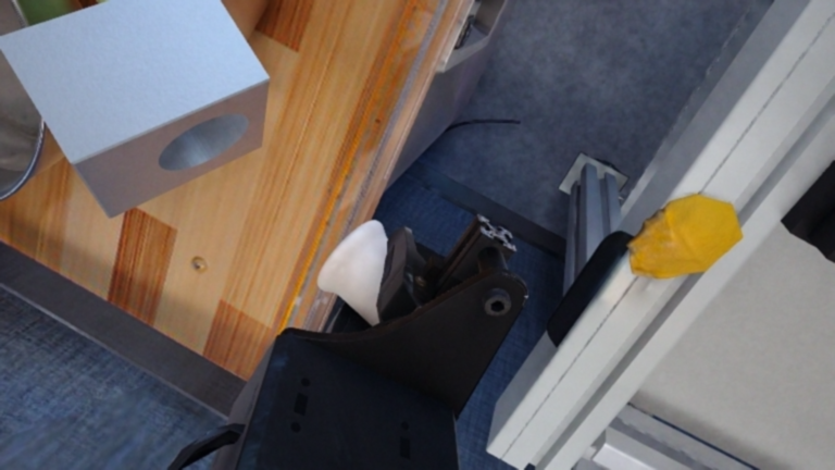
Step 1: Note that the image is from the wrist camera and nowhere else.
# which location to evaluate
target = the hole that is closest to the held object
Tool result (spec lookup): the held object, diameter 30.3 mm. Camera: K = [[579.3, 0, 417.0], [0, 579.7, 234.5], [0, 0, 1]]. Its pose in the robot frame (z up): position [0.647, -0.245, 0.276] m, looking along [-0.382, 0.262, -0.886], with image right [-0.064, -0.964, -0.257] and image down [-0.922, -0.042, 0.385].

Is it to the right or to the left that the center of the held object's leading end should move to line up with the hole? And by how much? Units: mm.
20.3 mm left
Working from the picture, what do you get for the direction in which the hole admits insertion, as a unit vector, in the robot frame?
[0.78, 0.57, -0.24]
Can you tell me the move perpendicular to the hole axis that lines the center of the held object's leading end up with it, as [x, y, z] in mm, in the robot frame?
[-1.5, 10.7, 21.0]
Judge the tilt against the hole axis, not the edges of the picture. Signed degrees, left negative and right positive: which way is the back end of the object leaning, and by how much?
+14.6°
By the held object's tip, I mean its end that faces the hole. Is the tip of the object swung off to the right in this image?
No.
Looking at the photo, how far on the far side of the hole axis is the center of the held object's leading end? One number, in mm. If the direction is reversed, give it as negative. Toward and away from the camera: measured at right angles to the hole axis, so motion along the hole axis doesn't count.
12.0
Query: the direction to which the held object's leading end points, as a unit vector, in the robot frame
[0.56, 0.80, -0.23]
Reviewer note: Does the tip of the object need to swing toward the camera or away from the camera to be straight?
The tip needs to swing 10.9° toward the camera.
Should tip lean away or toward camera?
toward
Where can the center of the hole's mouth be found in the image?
(205, 143)
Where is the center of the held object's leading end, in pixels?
(347, 252)
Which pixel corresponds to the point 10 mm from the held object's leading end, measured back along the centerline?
(368, 271)
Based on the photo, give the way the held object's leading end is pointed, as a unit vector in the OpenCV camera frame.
[-0.75, -0.64, 0.20]
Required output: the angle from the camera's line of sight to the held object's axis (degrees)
74.7
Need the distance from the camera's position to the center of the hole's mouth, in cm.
20.1 cm
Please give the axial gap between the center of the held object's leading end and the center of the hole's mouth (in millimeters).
53.2
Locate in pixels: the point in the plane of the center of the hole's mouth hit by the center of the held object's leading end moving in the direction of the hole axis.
(265, 124)
